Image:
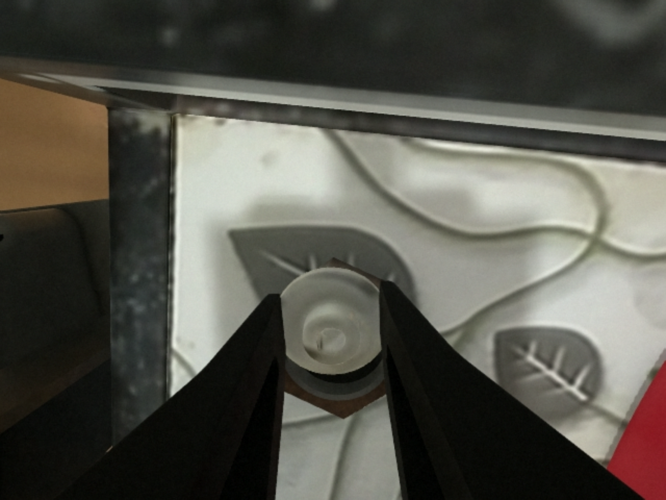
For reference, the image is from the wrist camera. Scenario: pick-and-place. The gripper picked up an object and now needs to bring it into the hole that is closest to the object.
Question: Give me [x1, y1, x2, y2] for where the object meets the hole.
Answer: [220, 80, 580, 440]
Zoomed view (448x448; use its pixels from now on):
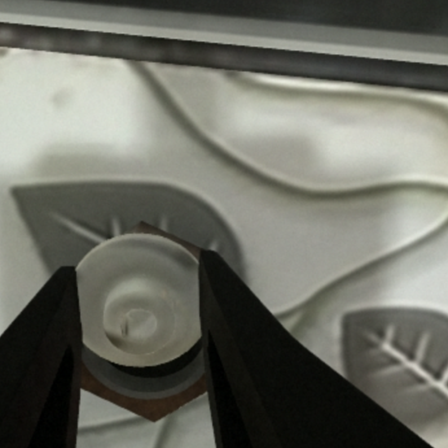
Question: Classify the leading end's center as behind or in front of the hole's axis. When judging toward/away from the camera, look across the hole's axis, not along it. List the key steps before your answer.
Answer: Leading end at (139, 296), hole at (144, 334)
Gap along the axis ≈ 11.8 mm
Pushed straight in, it lands at (144, 278)
Its miss has a component of 54.2 px toward the viewer
Scale that way ≈ 3.89 px/mm
Offset = 54.2 / 3.89 = 13.9 mm
Final answer: In front
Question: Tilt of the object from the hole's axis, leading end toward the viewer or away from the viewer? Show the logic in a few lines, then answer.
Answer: Leading end at (139, 296)
10 mm back along its center line: (139, 322)
If it were straight, that would be at (134, 316)
The difference has a component of 5.1 px away from the viewer
At about 4.82 px/mm, that's 5.1 / 4.82 = 1.1 mm
Its back end leans asin(1.1 / 10) = 6° that way, so its leading end points toward the viewer
Final answer: Toward
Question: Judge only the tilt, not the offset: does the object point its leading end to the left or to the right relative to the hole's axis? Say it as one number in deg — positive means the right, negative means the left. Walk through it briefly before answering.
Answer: Leading end at (139, 296)
10 mm back along its center line: (139, 322)
If it were straight, that would be at (134, 316)
The difference has a component of 6.4 px to the right
At about 5.17 px/mm, that's 6.4 / 5.17 = 1.2 mm
Its back end leans asin(1.2 / 10) = 7° that way, so its leading end points to the left
Final answer: -7
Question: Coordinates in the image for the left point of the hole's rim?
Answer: (82, 318)
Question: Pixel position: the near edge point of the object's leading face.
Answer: (155, 232)
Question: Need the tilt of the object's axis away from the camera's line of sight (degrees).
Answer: 29
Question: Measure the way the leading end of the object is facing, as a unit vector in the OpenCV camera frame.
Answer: [0.01, -0.32, 0.95]
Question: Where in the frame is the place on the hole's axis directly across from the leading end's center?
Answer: (139, 358)
